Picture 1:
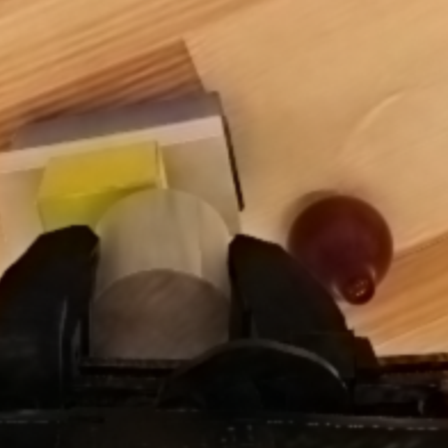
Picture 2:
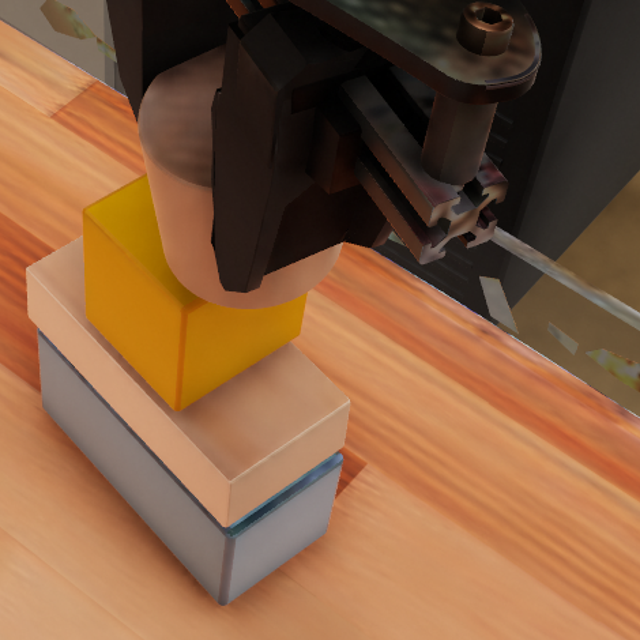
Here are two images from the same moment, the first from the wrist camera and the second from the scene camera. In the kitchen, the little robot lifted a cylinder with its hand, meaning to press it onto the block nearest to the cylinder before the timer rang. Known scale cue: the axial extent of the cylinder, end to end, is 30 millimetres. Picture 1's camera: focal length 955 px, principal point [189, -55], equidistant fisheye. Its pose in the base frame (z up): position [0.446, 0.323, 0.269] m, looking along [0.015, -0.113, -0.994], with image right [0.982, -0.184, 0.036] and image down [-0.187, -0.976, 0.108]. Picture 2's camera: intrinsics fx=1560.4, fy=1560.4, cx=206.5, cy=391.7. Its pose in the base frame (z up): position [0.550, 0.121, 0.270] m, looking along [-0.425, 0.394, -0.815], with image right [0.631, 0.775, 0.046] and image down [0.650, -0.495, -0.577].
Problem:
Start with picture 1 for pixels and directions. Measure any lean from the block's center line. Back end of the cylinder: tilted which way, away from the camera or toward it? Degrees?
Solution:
Away from the camera, 10°
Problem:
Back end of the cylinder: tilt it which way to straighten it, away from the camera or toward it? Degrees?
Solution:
Toward the camera, 10°
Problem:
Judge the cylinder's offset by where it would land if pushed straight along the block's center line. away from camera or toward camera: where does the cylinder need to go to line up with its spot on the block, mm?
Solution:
away from camera, 4 mm
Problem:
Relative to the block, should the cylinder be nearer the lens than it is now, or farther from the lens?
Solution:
Farther
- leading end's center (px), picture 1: [161, 244]
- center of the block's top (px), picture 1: [110, 248]
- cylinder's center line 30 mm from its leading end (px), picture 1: [161, 331]
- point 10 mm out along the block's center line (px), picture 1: [108, 268]
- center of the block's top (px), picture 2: [200, 218]
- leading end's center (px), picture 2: [253, 235]
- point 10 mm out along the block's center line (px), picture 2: [203, 177]
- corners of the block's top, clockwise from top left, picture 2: [78, 207], [214, 131], [322, 229], [184, 313]
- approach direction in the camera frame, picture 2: [-0.05, 0.58, 0.82]
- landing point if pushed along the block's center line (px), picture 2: [251, 257]
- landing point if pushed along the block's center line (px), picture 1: [161, 235]
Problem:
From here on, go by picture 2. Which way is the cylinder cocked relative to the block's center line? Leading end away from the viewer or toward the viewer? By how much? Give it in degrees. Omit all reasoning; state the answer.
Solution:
away, 5°
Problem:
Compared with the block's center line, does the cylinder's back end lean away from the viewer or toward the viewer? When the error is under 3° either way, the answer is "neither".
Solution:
toward
